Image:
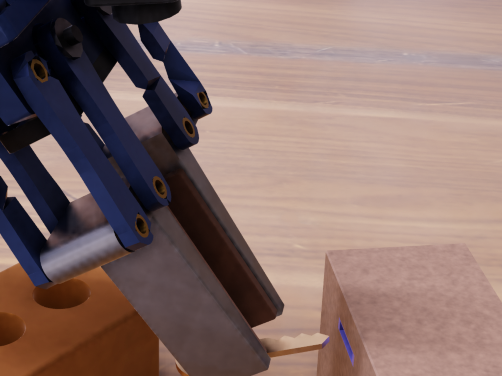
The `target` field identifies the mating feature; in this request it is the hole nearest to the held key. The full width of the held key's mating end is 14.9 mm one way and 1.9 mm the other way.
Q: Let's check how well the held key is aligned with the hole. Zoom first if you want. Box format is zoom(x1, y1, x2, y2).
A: zoom(260, 226, 410, 376)
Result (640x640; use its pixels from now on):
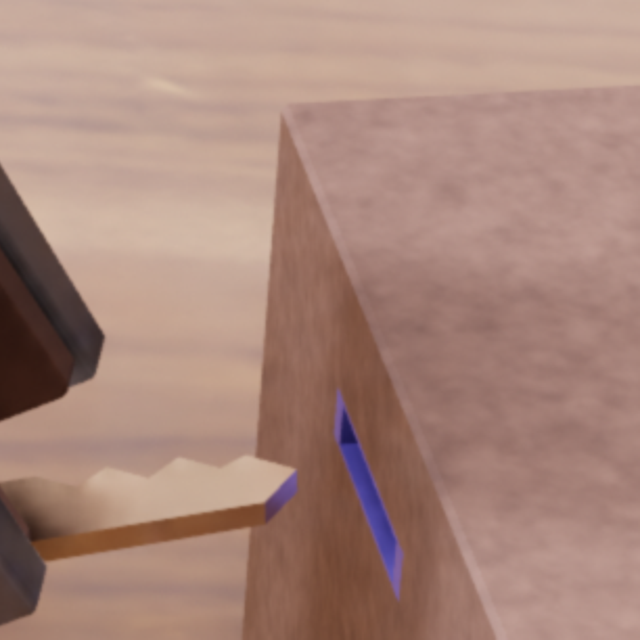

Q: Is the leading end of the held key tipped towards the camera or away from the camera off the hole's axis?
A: towards

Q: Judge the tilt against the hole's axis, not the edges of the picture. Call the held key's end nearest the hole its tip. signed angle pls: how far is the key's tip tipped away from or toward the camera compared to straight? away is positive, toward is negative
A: -3°

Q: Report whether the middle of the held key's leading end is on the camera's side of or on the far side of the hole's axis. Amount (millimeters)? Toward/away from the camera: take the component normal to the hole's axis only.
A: camera's side, 3.4 mm

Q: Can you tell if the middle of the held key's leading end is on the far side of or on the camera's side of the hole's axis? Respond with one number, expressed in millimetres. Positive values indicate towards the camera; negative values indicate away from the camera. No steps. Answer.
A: +3.4

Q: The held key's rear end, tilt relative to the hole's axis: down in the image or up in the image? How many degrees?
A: down, 5°

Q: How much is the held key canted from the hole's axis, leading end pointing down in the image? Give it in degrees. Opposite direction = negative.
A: -5

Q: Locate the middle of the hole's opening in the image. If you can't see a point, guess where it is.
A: x=367, y=492

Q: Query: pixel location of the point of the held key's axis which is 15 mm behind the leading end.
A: x=83, y=514

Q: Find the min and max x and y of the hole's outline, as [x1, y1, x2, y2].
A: [339, 405, 396, 582]

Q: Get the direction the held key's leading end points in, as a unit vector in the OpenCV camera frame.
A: [0.98, -0.13, 0.12]

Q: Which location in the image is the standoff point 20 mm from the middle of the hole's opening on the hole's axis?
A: x=84, y=510

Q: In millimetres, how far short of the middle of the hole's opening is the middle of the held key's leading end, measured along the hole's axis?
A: 5.6 mm

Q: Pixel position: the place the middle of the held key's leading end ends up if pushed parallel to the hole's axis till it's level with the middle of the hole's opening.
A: x=377, y=476
